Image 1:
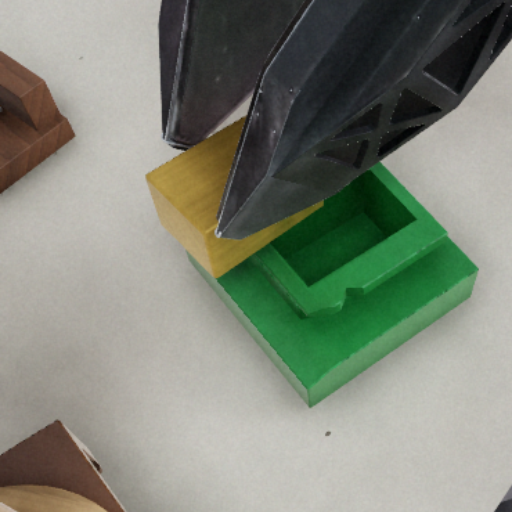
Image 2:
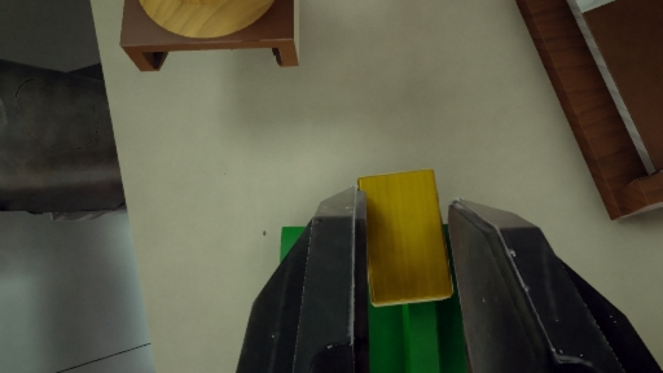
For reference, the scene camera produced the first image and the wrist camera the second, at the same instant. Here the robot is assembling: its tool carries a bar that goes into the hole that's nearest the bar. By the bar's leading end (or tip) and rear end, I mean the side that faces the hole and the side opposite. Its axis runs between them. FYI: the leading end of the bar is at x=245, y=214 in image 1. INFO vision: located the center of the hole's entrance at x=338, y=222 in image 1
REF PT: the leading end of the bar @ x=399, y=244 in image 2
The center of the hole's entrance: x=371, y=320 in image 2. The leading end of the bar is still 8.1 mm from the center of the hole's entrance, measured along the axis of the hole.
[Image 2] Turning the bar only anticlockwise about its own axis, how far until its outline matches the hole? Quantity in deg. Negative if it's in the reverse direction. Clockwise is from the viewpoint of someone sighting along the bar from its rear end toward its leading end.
-5
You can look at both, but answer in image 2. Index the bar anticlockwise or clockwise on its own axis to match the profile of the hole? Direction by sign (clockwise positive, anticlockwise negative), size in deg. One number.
5
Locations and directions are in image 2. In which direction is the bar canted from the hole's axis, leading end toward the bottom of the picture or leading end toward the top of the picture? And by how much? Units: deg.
Up, 1°
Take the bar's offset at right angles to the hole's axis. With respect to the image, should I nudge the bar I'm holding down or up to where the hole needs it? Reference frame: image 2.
down
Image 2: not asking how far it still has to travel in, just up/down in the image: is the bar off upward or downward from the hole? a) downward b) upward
b
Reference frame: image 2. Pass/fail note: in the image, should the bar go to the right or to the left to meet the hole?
To the left
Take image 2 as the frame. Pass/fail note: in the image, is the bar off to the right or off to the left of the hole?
Off to the right
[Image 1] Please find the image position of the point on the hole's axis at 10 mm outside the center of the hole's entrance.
x=337, y=191
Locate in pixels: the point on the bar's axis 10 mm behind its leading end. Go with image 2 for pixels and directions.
x=402, y=237
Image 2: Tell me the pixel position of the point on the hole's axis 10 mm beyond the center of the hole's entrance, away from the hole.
x=372, y=319
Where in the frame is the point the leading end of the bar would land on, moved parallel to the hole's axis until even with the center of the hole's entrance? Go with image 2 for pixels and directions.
x=397, y=249
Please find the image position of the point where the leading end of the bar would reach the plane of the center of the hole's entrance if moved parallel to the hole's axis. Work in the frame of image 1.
x=250, y=240
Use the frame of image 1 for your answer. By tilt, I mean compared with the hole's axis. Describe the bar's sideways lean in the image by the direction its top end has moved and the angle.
Right, 2°
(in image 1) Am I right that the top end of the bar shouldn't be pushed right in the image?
Yes
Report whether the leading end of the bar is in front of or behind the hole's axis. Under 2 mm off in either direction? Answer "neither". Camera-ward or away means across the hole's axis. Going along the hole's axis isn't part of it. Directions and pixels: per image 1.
In front
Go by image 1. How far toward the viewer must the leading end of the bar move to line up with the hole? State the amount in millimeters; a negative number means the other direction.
-2.5
